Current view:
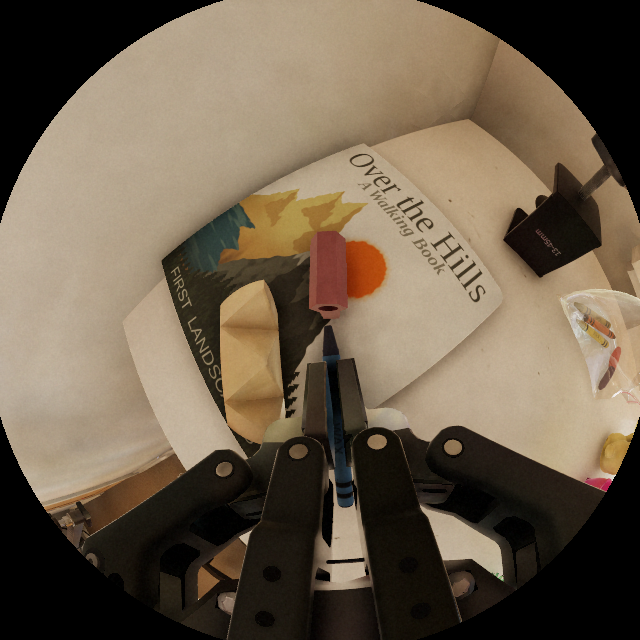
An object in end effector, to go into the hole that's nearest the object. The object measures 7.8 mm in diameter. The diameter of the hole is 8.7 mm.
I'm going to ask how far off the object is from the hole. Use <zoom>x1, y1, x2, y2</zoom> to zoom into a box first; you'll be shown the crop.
<zoom>240, 280, 360, 400</zoom>
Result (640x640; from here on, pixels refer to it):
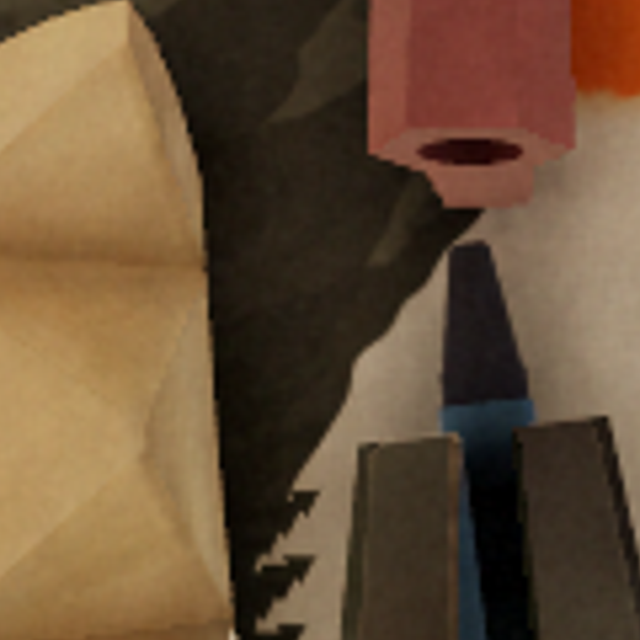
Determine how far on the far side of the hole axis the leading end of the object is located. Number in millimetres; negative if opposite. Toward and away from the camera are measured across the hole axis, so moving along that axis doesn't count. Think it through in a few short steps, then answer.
Leading end at (468,244), hole at (470,152)
Gap along the axis ≈ 7.3 mm
Pushed straight in, it lands at (468,157)
Its miss has a component of 5.1 px further from the camera
Scale that way ≈ 3.06 px/mm
Offset = 5.1 / 3.06 = 1.7 mm
Answer: +1.7
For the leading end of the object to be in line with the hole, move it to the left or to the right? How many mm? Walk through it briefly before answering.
Leading end at (468,244), hole at (470,152)
Gap along the axis ≈ 7.3 mm
Pushed straight in, it lands at (468,157)
Its miss has a component of 1.7 px to the left
Scale that way ≈ 12.23 px/mm
Offset = 1.7 / 12.23 = 0.1 mm
Answer: 0.1 mm right
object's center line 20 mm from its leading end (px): (495,490)
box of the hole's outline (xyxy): [416, 138, 524, 165]
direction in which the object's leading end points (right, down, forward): [-0.10, -0.98, 0.19]
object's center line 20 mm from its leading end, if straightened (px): (467,492)
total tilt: 6°
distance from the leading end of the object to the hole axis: 1.7 mm
